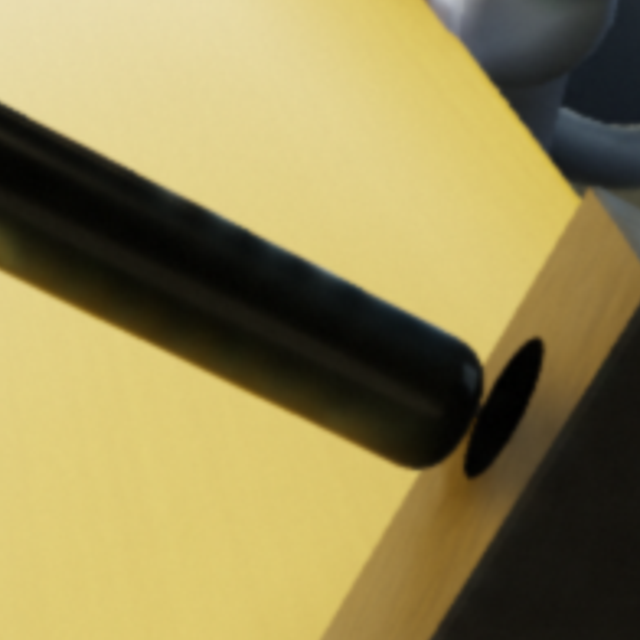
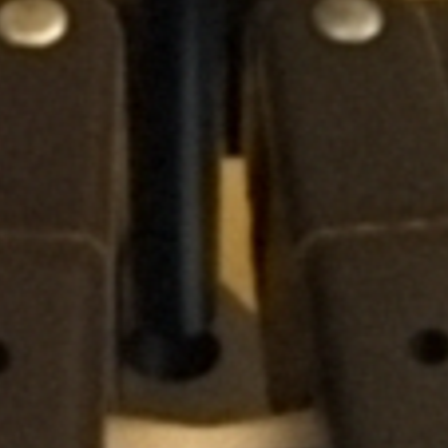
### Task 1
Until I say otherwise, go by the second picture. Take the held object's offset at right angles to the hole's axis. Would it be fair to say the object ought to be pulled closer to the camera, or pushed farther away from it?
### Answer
pulled
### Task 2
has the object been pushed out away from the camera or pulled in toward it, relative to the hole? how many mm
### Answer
pushed out away from the camera, 3.2 mm
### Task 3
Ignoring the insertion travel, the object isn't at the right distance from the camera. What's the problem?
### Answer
It's too far from the camera.
